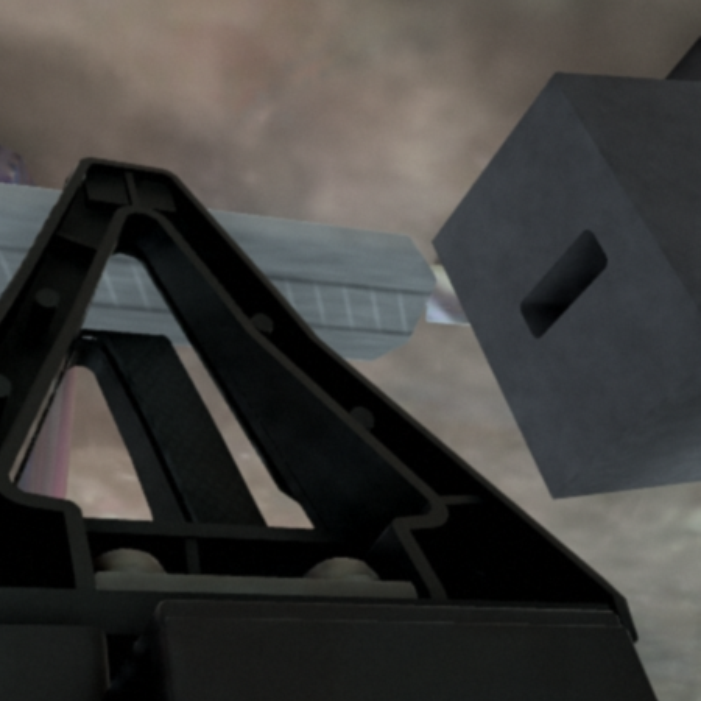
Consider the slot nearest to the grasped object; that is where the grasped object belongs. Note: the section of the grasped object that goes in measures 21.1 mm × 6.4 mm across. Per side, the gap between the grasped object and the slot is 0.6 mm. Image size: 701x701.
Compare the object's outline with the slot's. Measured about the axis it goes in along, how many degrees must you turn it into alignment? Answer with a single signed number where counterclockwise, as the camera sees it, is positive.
-17 degrees
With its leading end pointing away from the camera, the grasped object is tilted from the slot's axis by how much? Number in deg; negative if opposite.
-3
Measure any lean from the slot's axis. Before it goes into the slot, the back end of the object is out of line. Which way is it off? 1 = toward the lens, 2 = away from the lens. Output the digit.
2
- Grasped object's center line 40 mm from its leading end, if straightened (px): [176, 310]
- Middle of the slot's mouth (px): [561, 285]
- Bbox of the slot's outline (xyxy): [517, 225, 610, 342]
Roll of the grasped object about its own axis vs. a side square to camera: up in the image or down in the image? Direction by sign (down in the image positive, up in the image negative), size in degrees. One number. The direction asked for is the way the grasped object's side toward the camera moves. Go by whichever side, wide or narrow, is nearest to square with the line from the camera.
+34
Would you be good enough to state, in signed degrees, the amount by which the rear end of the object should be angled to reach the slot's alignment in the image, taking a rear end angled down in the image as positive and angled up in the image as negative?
+7°
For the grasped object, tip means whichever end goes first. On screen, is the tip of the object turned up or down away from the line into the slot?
down
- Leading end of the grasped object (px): [417, 302]
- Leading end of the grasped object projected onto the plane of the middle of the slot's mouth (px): [561, 297]
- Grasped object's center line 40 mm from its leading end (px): [173, 275]
